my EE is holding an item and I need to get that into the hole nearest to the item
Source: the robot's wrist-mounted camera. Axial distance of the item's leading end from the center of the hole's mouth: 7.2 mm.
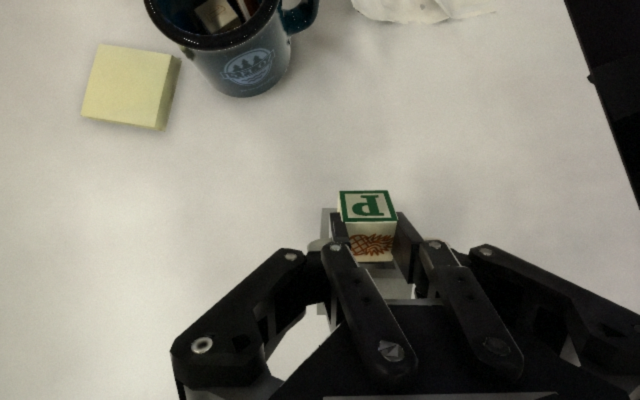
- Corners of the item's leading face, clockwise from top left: (336, 228), (382, 227), (392, 262), (339, 262)
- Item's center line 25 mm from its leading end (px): (366, 211)
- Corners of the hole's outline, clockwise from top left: (335, 240), (386, 240), (396, 269), (336, 268)
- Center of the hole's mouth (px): (363, 253)
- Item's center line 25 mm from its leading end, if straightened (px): (364, 205)
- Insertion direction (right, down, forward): [0.00, 0.94, 0.35]

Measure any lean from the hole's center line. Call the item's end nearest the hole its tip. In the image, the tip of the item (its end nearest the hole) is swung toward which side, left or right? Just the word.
left

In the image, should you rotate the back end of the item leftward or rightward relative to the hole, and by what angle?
Leftward, 2.0°

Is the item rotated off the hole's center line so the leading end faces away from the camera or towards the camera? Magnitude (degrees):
Away, 14.7 degrees

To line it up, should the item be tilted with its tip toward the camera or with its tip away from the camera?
Tilt it 14.7° with its tip toward the camera.
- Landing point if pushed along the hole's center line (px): (362, 254)
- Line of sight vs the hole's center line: 59.8 degrees
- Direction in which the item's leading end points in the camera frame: [0.00, 0.81, 0.58]

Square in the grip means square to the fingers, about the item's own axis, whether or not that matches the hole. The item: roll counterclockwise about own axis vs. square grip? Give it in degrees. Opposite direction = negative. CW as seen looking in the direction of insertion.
-1.0

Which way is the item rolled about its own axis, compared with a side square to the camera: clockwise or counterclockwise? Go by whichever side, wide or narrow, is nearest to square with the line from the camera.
Counterclockwise
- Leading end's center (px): (362, 244)
